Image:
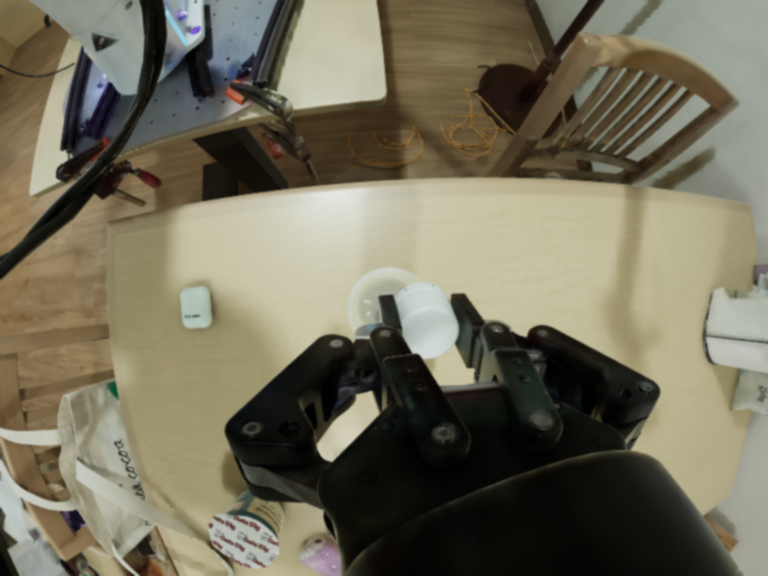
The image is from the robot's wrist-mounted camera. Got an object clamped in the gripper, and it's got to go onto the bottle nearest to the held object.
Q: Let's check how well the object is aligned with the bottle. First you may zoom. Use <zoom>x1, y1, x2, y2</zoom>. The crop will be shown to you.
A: <zoom>340, 250, 470, 380</zoom>
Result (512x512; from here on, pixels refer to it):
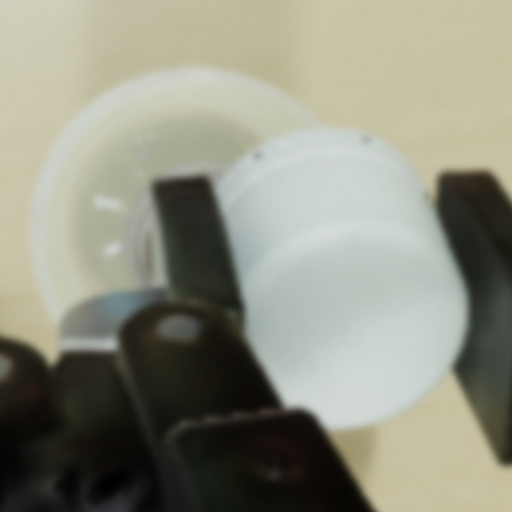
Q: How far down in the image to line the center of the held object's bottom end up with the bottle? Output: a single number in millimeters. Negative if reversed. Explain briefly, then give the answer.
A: Leading end at (314, 233), bottle at (216, 253)
Gap along the axis ≈ 26.4 mm
Pushed straight on, it lands at (291, 225)
Its miss has a component of 26.8 px up in the image
Scale that way ≈ 6.6 px/mm
Offset = 26.8 / 6.6 = 4.1 mm
=> 4.1
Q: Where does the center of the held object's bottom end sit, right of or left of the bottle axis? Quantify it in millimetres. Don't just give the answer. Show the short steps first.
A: Leading end at (314, 233), bottle at (216, 253)
Gap along the axis ≈ 26.4 mm
Pushed straight on, it lands at (291, 225)
Its miss has a component of 75.1 px right
Scale that way ≈ 6.58 px/mm
Offset = 75.1 / 6.58 = 11.4 mm
=> Right, 11.4 mm
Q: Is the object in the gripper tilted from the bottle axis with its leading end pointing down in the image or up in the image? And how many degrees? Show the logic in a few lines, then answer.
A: Leading end at (314, 233)
20 mm back along its center line: (341, 314)
If it were straight, that would be at (336, 240)
The difference has a component of 75.2 px down in the image
At about 8.46 px/mm, that's 75.2 / 8.46 = 8.9 mm
Its tail end leans asin(8.9 / 20) = 26° that way, so its leading end points up in the image
=> Up, 26°
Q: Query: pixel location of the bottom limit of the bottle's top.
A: (216, 335)
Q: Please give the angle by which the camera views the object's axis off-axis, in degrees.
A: 31°
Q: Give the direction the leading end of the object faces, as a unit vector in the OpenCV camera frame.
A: [-0.07, -0.43, 0.90]
